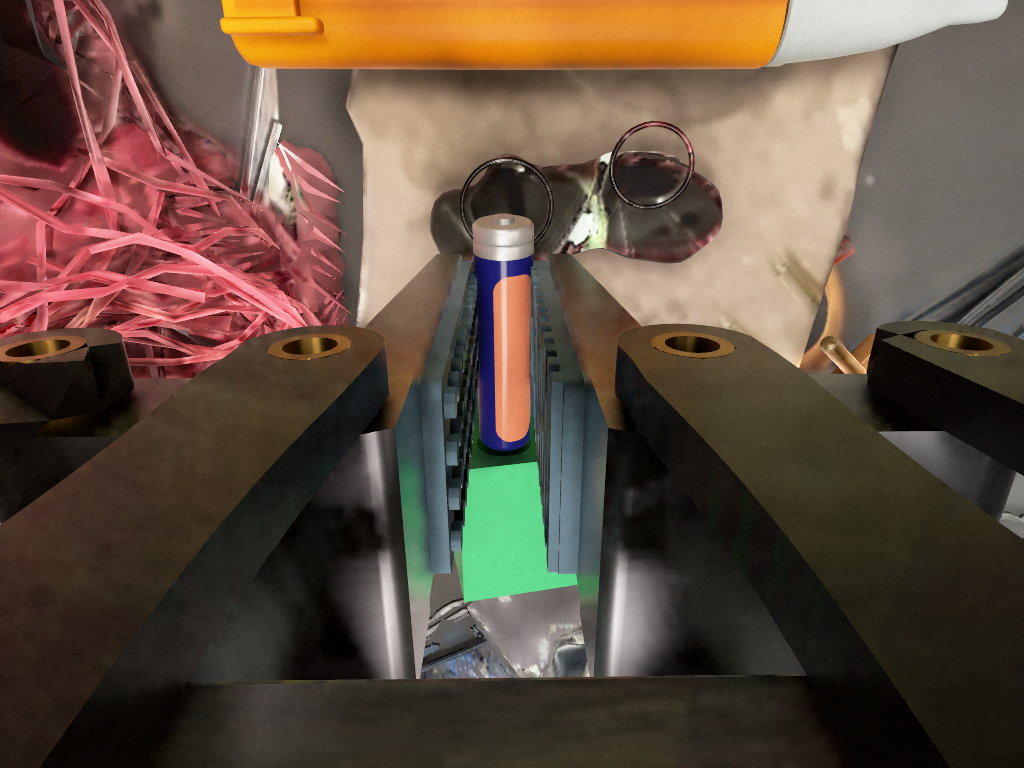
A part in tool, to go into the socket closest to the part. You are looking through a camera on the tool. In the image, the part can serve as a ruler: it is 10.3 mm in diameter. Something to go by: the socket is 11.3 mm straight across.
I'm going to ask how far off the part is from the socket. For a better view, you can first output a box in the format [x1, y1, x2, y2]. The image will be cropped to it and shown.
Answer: [330, 240, 610, 520]
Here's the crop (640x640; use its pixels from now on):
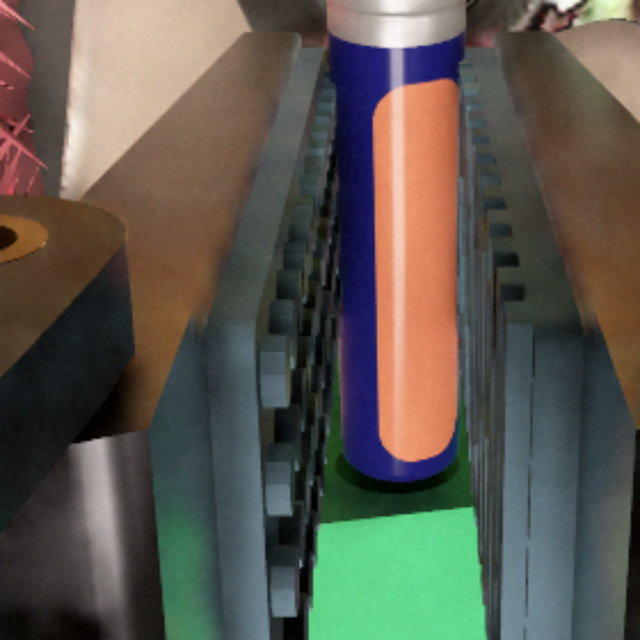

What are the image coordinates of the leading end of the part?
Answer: [400, 451]

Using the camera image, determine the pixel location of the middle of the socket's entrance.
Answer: [397, 463]

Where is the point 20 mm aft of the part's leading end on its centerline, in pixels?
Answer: [398, 247]

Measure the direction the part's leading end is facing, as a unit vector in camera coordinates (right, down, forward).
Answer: [0.00, 0.87, 0.50]

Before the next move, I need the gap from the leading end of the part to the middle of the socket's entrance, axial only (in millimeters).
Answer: 2.4

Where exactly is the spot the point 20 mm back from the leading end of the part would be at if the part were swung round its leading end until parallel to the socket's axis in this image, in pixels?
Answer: [398, 234]

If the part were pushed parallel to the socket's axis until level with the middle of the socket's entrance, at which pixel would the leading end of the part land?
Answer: [400, 475]

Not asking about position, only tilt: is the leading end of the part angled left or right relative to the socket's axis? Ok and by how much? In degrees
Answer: 0.1° left

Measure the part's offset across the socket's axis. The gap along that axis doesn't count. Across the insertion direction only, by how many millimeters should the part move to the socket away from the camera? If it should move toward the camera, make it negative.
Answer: +2.3 mm

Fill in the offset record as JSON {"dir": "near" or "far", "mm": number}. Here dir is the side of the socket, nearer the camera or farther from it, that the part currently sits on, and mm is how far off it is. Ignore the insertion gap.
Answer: {"dir": "near", "mm": 2.3}

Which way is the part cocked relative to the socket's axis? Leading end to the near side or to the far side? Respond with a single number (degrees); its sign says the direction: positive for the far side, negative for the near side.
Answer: +7.7

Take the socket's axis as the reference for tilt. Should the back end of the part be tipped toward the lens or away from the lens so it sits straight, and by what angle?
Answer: Away from the lens, 7.7°
